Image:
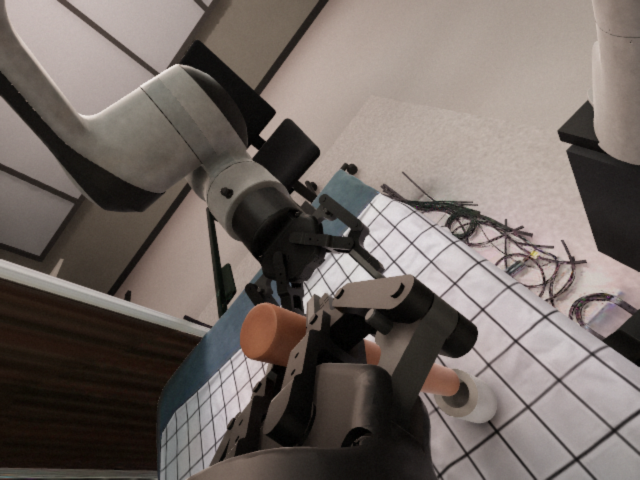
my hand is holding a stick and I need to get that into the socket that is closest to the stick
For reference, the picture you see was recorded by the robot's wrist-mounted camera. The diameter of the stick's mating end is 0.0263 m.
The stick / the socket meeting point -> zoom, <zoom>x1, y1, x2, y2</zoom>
<zoom>400, 340, 500, 440</zoom>
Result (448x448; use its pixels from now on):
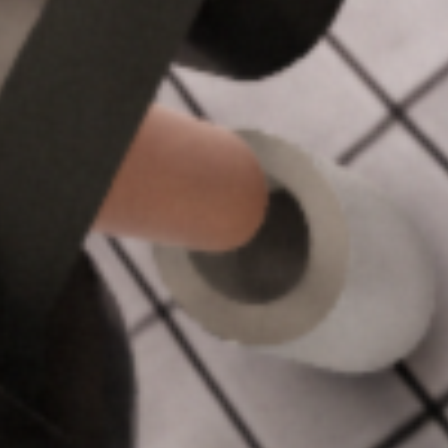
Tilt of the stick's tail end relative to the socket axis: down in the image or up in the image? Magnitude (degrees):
2° down
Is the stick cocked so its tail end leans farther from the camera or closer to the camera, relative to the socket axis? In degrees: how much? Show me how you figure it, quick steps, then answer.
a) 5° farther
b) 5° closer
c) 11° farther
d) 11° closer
Leading end at (208, 186)
30 mm back along its center line: (156, 172)
If it were straight, that would be at (146, 161)
The difference has a component of 11.8 px closer to the camera
At about 4.85 px/mm, that's 11.8 / 4.85 = 2.4 mm
Its tail end leans asin(2.4 / 30) = 5° that way, so its leading end points farther from the camera
Answer: b
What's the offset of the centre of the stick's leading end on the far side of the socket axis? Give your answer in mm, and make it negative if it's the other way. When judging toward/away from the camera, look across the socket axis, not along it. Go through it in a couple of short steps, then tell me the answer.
Leading end at (208, 186), socket at (244, 233)
Gap along the axis ≈ 2.8 mm
Pushed straight in, it lands at (213, 188)
Its miss has a component of 40.7 px farther from the camera
Scale that way ≈ 4.8 px/mm
Offset = 40.7 / 4.8 = 8.5 mm
Answer: 8.5
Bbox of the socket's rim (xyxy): [182, 166, 310, 304]
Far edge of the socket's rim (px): (184, 209)
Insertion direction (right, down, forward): [0.66, 0.44, 0.61]
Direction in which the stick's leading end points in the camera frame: [0.62, 0.40, 0.68]
